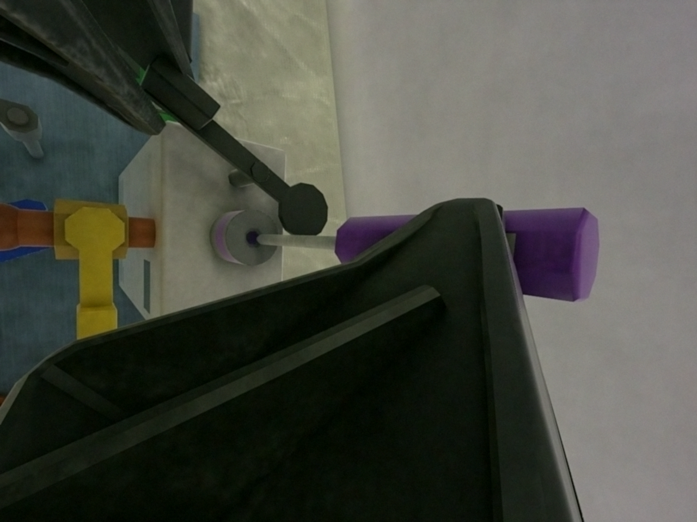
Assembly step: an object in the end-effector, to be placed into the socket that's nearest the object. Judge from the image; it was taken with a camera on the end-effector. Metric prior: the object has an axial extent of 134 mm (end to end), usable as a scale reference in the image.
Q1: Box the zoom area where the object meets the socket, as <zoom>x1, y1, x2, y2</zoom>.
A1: <zoom>220, 200, 320, 300</zoom>
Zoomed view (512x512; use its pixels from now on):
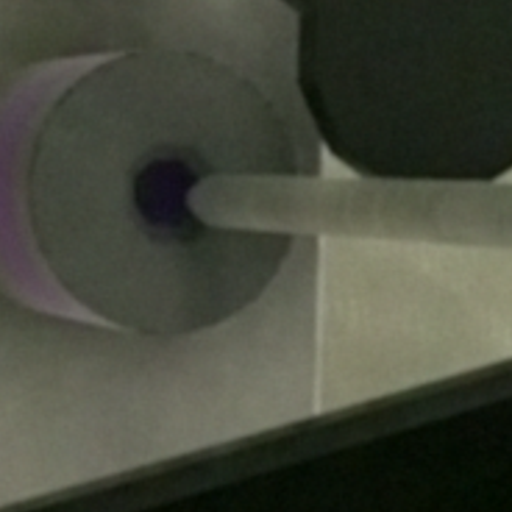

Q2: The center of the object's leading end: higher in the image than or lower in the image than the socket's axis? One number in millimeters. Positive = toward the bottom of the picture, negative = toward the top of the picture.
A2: 0

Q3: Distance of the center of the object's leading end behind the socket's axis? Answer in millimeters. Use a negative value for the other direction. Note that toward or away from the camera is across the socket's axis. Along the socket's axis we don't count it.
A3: +2

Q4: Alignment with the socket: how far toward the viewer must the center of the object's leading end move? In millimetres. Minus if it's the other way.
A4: +2
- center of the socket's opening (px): [173, 193]
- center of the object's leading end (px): [198, 199]
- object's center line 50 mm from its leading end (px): [499, 215]
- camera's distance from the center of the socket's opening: 16.3 cm
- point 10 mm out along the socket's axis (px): [219, 195]
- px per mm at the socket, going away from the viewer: 9.7
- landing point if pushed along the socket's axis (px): [194, 199]
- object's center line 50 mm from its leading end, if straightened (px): [492, 215]
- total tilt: 1°
